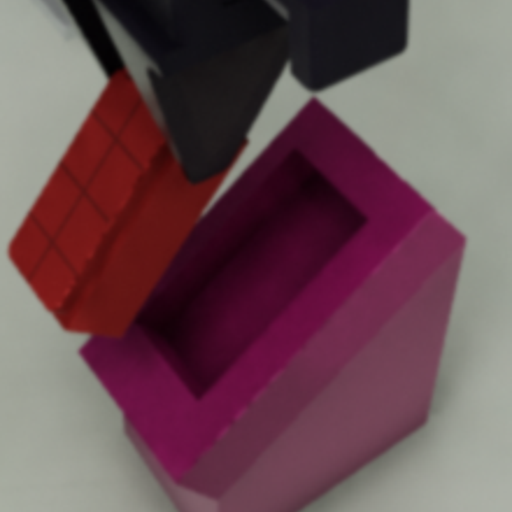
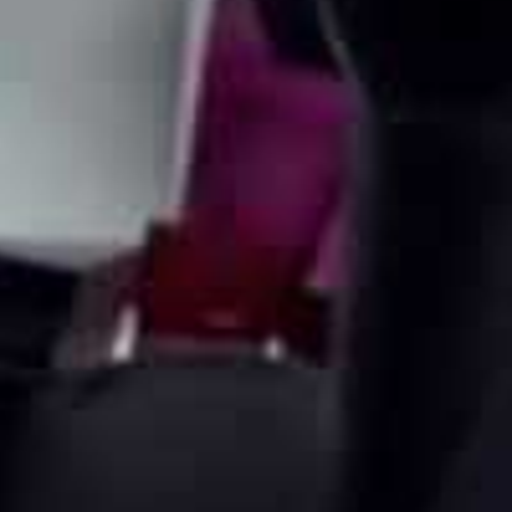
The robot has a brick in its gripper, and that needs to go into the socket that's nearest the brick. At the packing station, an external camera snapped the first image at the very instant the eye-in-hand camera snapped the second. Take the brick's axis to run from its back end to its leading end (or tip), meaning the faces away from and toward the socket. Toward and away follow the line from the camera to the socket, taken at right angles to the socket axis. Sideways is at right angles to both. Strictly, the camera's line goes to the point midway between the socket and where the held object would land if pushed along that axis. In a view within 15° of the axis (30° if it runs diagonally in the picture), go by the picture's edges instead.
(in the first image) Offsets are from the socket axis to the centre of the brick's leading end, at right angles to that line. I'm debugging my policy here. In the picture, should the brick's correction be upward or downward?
Downward

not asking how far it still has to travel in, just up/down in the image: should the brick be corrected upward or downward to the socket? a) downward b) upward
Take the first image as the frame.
a

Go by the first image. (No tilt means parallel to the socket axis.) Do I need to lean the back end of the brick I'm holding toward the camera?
Yes.

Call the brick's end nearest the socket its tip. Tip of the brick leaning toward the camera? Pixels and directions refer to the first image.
Yes

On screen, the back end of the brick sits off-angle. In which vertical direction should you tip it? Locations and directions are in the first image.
Up

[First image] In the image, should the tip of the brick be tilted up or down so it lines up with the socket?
down

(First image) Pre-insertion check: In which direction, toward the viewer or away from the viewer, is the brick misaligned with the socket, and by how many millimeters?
Away from the viewer, 14.5 mm

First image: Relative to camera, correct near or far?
Near
